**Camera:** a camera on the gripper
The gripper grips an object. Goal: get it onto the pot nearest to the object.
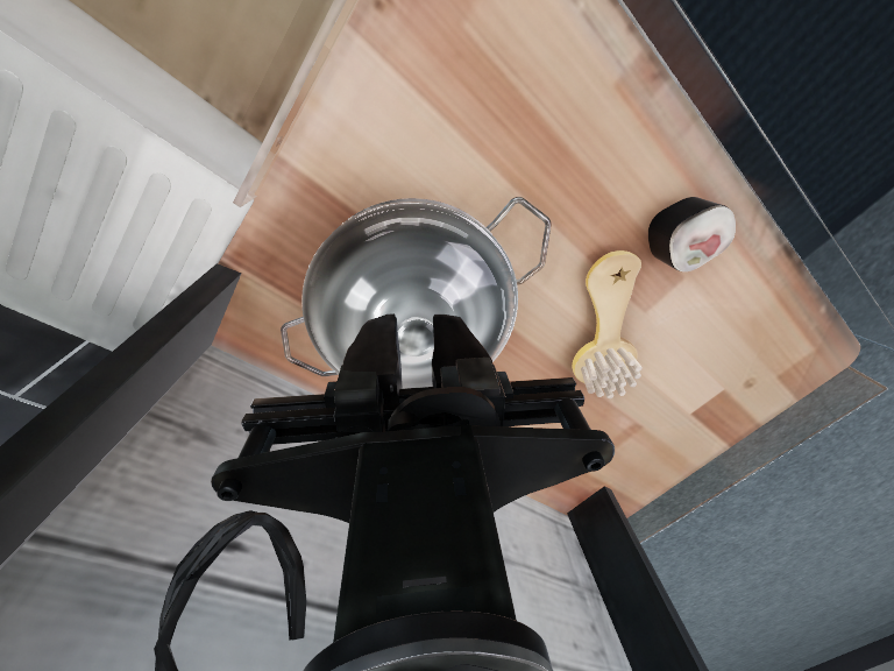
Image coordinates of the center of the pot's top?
[414, 303]
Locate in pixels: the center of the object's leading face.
[414, 312]
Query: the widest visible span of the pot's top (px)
202 px
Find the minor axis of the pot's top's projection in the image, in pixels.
182 px
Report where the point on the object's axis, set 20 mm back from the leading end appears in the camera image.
[416, 335]
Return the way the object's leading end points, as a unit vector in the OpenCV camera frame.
[-0.13, -0.49, 0.86]
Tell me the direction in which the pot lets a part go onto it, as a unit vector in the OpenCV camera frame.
[-0.11, -0.52, 0.85]
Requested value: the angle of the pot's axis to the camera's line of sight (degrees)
26°
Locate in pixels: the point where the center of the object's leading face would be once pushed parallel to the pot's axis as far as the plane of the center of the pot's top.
[412, 296]
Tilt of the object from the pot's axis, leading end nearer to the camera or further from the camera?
Further
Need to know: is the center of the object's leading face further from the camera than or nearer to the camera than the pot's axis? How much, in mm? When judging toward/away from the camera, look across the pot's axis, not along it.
Nearer, 3.8 mm
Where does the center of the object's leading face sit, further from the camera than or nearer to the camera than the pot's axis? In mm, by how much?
Nearer, 3.8 mm
